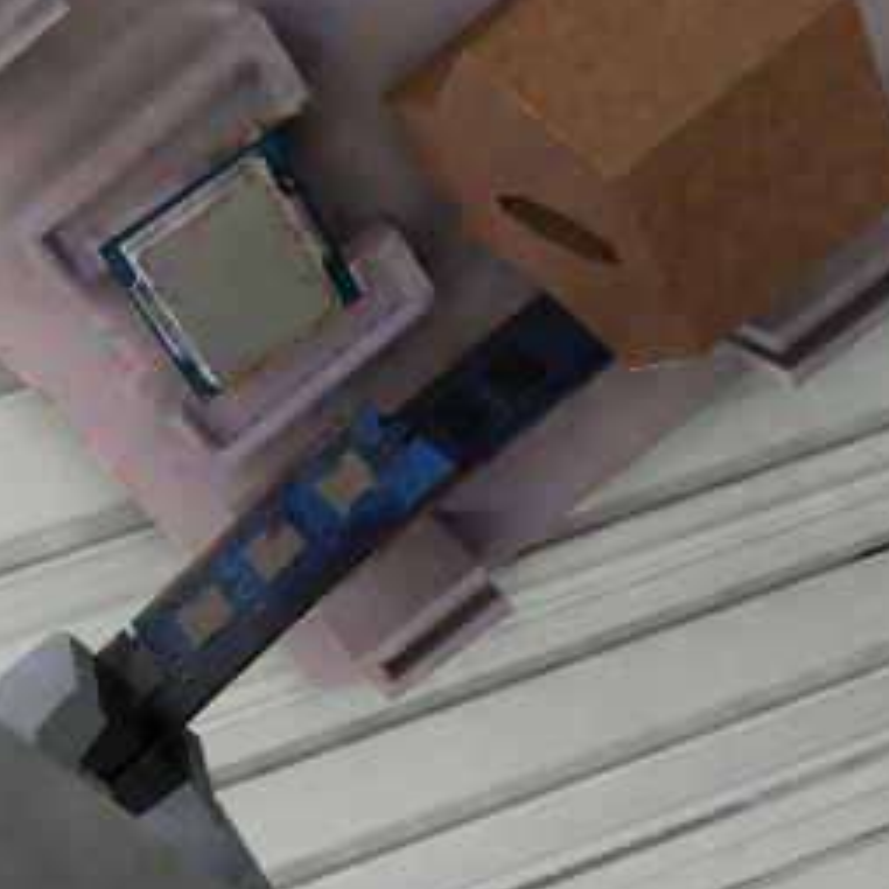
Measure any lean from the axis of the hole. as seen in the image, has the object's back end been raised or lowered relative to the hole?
it's been lowered.

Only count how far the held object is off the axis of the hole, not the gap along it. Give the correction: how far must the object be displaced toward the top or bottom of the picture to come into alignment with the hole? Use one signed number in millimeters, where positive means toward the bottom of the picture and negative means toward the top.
-11 mm

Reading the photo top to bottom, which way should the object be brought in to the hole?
Toward the top

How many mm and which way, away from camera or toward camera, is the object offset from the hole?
10 mm toward the camera.
